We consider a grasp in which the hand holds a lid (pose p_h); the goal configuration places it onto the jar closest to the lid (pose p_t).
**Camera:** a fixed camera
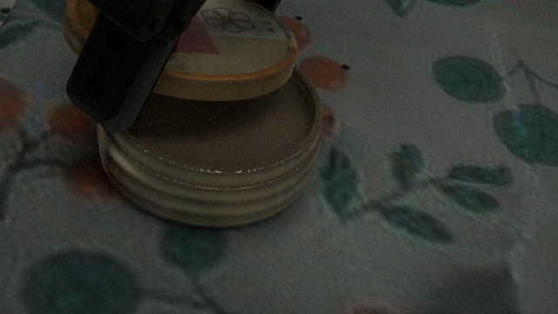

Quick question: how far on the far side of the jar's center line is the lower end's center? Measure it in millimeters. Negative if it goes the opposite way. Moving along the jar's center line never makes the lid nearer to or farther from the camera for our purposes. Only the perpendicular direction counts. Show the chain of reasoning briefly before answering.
Lower end at (179, 42), jar at (214, 96)
Gap along the axis ≈ 13.4 mm
Pushed straight on, it lands at (175, 75)
Its miss has a component of 15.4 px away from the camera
Scale that way ≈ 1.9 px/mm
Offset = 15.4 / 1.9 = 8.1 mm
Answer: 8.1

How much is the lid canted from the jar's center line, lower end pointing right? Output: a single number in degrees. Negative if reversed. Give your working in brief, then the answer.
Lower end at (179, 42)
10 mm back along its center line: (185, 14)
If it were straight, that would be at (182, 17)
The difference has a component of 2.0 px right
At about 3.19 px/mm, that's 2.0 / 3.19 = 0.6 mm
Its back end leans asin(0.6 / 10) = 3° that way, so its lower end points left
Answer: -3

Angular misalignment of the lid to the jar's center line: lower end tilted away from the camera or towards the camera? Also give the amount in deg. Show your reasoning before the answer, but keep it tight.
If it were straight, the lid would be seen about 54° from end-on
It's seen about 65° from end-on
Its back end leans 65 - 54 = 11° away from the camera, so its lower end points towards the camera
Answer: 11 degrees towards
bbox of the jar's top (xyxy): [103, 31, 323, 172]
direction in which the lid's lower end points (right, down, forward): [-0.22, 0.84, 0.50]
